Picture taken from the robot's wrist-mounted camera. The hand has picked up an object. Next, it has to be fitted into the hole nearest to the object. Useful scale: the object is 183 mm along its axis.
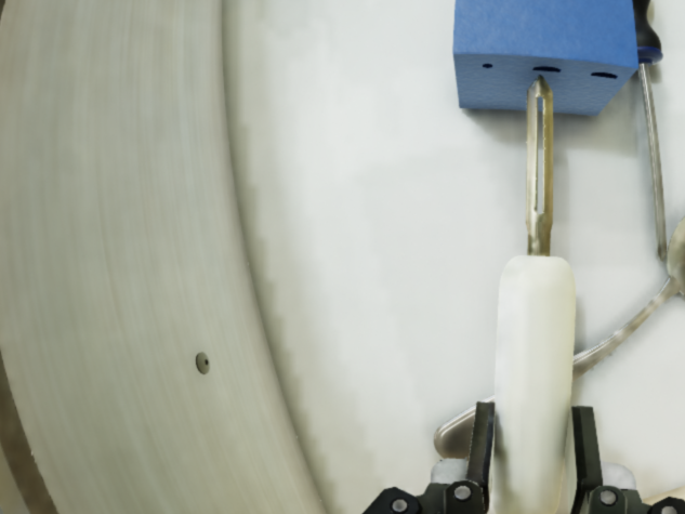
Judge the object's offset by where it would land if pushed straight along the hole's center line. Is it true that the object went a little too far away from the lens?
Yes
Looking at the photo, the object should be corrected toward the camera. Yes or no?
Yes
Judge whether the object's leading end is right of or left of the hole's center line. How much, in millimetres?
left, 3 mm
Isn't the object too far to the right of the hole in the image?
No
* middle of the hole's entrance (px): (547, 68)
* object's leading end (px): (540, 75)
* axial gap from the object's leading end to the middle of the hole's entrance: 2 mm
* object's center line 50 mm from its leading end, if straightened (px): (539, 200)
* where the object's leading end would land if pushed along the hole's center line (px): (540, 70)
